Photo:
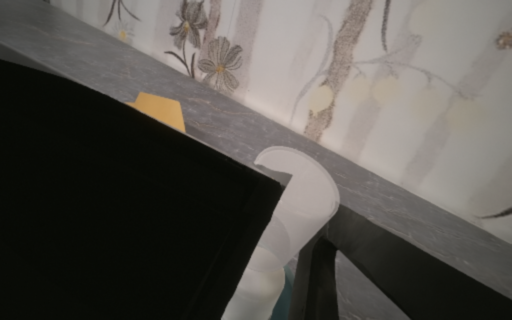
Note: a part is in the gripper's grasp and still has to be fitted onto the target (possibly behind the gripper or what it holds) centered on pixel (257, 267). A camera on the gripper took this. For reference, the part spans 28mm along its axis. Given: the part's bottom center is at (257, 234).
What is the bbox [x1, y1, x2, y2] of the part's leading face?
[219, 202, 292, 272]

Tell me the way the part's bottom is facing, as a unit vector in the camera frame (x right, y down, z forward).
[-0.41, 0.69, 0.59]

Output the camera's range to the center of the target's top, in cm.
11.1 cm

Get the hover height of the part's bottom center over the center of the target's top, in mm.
17.7 mm

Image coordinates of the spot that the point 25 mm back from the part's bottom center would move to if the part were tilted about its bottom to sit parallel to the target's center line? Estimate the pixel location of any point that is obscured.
(279, 172)

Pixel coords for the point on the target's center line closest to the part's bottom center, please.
(270, 233)

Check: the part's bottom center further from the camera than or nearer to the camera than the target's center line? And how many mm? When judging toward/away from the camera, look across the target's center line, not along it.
nearer, 2.7 mm

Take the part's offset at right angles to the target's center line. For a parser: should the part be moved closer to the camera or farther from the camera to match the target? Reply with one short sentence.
It should be moved farther from the camera.

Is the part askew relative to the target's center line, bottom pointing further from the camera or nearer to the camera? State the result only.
further

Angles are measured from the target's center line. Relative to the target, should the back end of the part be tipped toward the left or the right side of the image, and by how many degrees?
Toward the left side, 12 degrees

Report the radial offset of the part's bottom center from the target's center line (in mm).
4.8 mm
